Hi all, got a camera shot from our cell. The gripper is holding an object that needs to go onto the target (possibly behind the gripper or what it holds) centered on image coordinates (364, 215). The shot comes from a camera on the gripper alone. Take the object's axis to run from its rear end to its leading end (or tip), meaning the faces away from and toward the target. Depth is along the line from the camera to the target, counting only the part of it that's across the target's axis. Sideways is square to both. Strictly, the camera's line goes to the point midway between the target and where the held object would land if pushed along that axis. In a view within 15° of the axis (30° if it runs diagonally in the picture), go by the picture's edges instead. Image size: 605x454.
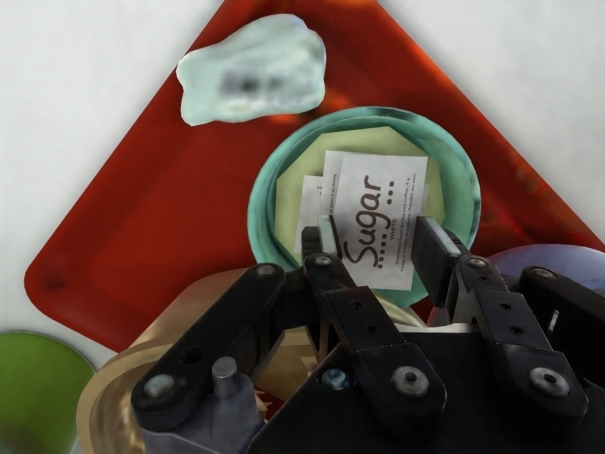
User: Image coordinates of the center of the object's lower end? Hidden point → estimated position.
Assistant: (374,227)

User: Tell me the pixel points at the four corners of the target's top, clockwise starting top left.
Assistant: (335,166), (405,169), (390,258), (328,256)

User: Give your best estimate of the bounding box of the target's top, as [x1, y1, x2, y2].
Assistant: [328, 166, 405, 258]

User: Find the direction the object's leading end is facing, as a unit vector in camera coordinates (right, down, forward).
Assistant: [-0.02, -0.46, 0.89]

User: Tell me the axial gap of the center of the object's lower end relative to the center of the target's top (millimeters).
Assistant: 18 mm

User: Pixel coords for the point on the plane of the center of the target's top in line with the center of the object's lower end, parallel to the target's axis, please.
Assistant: (367,210)

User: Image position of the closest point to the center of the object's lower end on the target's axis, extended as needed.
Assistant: (371,232)

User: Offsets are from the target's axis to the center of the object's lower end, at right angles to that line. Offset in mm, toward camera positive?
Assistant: 2 mm

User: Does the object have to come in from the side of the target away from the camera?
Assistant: No

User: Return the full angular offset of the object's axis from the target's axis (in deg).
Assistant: 1°

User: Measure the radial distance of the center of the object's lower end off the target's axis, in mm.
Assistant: 3 mm
